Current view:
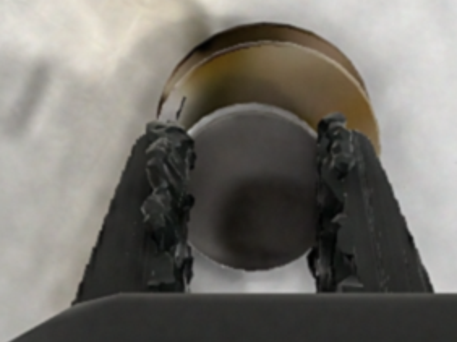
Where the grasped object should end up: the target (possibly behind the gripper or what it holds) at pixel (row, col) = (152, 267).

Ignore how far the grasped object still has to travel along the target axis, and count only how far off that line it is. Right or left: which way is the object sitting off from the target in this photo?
left
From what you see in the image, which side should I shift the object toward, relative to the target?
The right
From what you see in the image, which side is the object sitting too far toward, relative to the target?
The left
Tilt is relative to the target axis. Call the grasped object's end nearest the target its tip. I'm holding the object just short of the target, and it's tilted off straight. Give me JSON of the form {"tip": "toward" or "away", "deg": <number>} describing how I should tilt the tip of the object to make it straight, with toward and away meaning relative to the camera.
{"tip": "toward", "deg": 5}
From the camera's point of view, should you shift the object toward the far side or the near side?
The near side
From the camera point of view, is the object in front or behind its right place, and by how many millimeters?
Behind, 3 mm
